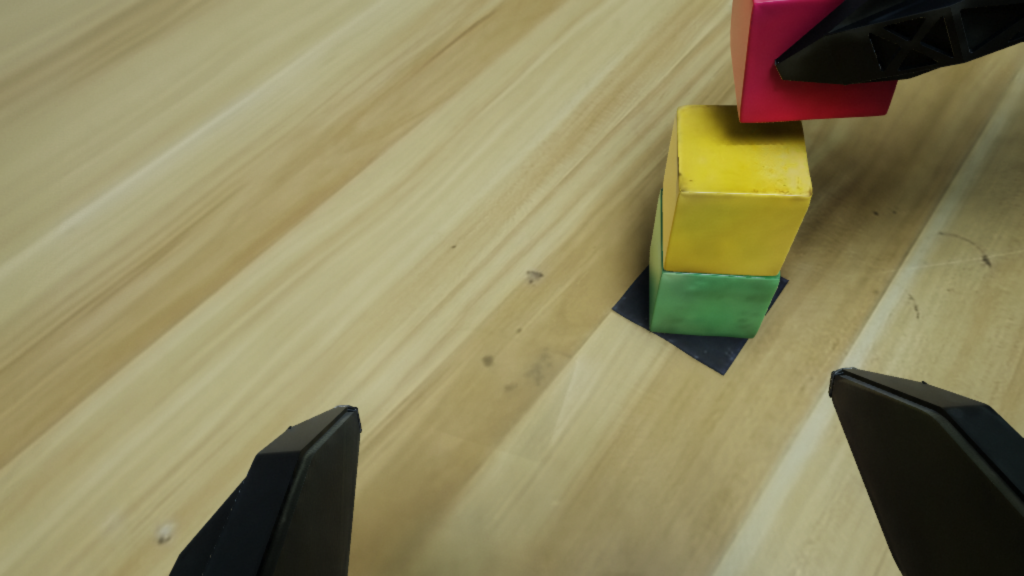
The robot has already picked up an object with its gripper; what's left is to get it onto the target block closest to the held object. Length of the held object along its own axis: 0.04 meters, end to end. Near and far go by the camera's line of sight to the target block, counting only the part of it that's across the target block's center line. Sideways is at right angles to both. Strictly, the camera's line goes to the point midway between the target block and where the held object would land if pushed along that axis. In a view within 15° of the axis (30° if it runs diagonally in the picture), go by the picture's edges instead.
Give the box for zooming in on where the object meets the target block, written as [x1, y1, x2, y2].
[600, 0, 960, 360]
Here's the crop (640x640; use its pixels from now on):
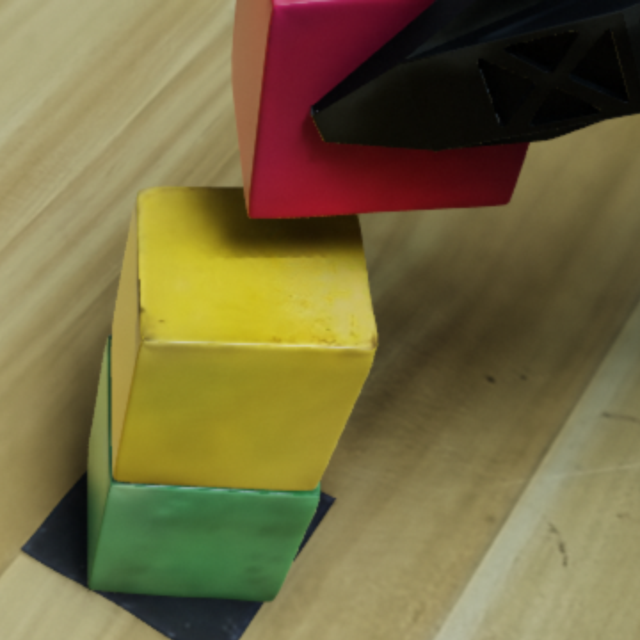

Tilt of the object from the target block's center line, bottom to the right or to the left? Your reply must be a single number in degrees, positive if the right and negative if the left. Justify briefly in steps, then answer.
Bottom at [359, 135]
20 mm back along its center line: [380, 30]
If it were straight, that would be at [396, 30]
The difference has a component of 15.4 px to the left
At about 6.79 px/mm, that's 15.4 / 6.79 = 2.3 mm
Its top leans asin(2.3 / 20) = 7° that way, so its bottom points to the right
Final answer: 7

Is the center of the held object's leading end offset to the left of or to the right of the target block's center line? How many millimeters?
Right, 10.4 mm

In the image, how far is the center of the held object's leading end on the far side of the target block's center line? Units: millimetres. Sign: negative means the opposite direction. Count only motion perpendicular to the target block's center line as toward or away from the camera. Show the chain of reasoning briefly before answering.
Bottom at [359, 135], target block at [252, 261]
Gap along the axis ≈ 12.9 mm
Pushed straight on, it lands at [338, 195]
Its miss has a component of 83.6 px further from the camera
Scale that way ≈ 3.95 px/mm
Offset = 83.6 / 3.95 = 21.2 mm
Final answer: 21.2
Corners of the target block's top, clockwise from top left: [133, 181], [354, 186], [386, 351], [140, 341]
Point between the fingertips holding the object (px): [317, 49]
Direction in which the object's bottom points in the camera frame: [0.17, 0.58, 0.80]
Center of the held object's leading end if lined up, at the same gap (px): [269, 202]
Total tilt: 7 degrees
